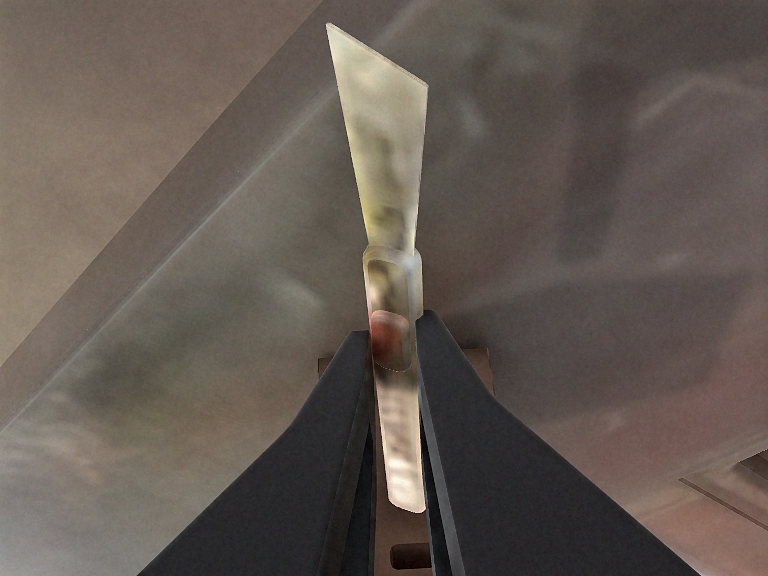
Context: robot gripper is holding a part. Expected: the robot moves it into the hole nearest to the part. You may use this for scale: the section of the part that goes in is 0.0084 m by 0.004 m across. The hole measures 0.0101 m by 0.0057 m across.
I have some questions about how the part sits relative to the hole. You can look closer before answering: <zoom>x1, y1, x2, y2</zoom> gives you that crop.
<zoom>310, 356, 530, 576</zoom>
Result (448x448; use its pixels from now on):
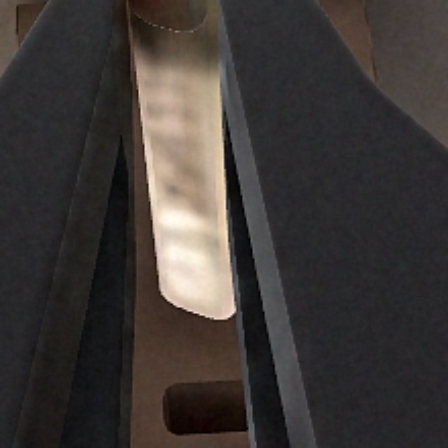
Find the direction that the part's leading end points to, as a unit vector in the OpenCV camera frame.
[0.06, 0.67, 0.74]
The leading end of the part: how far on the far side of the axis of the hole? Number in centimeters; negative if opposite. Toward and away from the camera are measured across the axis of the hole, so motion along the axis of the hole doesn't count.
0.55
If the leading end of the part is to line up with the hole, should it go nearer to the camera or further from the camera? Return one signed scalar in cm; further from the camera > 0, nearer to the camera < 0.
-0.55
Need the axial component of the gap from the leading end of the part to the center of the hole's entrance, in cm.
1.31
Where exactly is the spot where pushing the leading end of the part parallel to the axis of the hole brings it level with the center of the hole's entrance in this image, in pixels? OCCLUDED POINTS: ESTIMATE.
(206, 358)
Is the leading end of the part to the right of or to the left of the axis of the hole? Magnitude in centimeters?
0.01 cm left
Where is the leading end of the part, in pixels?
(202, 301)
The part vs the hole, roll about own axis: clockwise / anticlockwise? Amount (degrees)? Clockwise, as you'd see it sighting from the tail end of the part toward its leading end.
23° clockwise
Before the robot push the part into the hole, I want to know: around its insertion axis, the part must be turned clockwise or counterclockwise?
Counterclockwise
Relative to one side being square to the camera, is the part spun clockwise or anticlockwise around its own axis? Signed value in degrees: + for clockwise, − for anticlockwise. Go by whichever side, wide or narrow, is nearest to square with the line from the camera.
24
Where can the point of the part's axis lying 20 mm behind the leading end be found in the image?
(194, 199)
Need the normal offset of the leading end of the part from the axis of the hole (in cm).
0.55
